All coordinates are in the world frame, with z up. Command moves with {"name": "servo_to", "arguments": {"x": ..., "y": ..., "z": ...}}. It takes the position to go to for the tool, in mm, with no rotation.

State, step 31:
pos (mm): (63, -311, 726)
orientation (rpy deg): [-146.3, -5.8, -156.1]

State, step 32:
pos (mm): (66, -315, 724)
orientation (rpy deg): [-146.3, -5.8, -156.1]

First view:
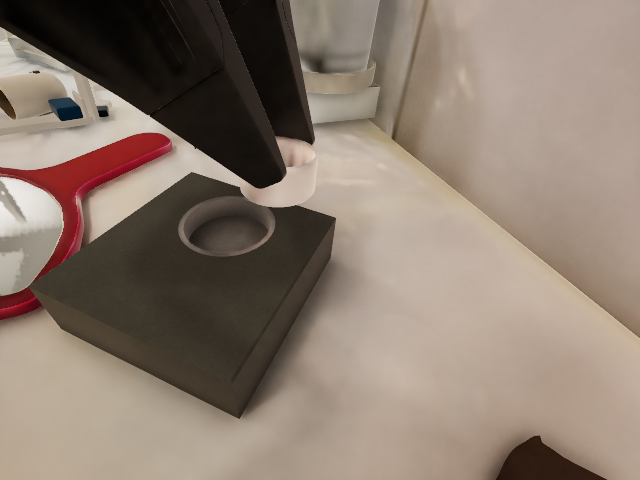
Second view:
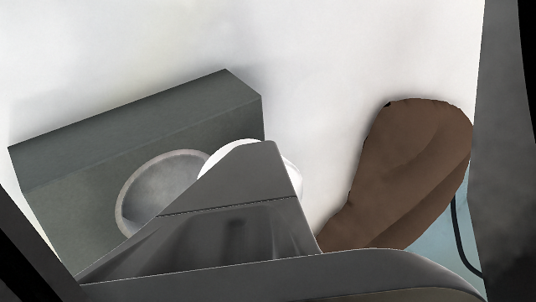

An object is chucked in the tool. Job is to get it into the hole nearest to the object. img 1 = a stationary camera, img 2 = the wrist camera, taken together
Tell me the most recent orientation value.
[-146.3, -5.8, -156.1]
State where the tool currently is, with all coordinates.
(66, -315, 724)
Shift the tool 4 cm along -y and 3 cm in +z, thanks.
{"name": "servo_to", "arguments": {"x": 66, "y": -355, "z": 754}}
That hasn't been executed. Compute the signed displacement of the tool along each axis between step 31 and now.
(3, -4, -2)
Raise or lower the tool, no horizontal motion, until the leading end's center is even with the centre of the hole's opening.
{"name": "servo_to", "arguments": {"x": 66, "y": -315, "z": 709}}
